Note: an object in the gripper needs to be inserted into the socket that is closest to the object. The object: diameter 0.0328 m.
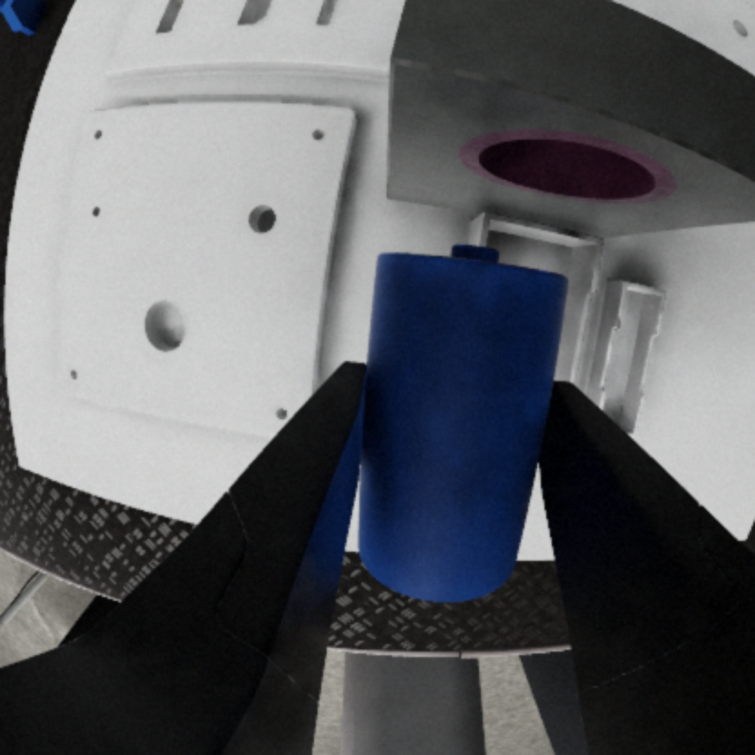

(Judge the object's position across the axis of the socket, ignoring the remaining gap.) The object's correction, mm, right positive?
14.2 mm
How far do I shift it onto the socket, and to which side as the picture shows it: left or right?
14.2 mm to the right
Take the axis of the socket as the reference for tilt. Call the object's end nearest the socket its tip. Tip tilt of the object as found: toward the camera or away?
As found, the tip is tilted 2° toward the camera.
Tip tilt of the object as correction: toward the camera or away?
As correction, the tip should be tilted 2° away from the camera.
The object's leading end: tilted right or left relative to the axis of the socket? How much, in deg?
left, 1°
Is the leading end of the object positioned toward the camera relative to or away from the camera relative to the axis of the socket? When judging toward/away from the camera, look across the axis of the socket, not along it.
toward
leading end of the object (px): (475, 247)
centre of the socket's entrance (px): (566, 173)
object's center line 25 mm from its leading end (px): (457, 388)
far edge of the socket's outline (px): (557, 194)
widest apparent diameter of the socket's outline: 179 px
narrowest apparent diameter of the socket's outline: 54 px
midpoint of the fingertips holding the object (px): (449, 393)
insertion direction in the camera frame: [0.15, -0.98, -0.15]
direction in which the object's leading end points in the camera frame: [0.12, -0.98, -0.18]
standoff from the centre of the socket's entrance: 0.0176 m
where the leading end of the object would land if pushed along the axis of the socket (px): (490, 150)
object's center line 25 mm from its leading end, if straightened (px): (454, 389)
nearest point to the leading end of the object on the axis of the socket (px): (554, 263)
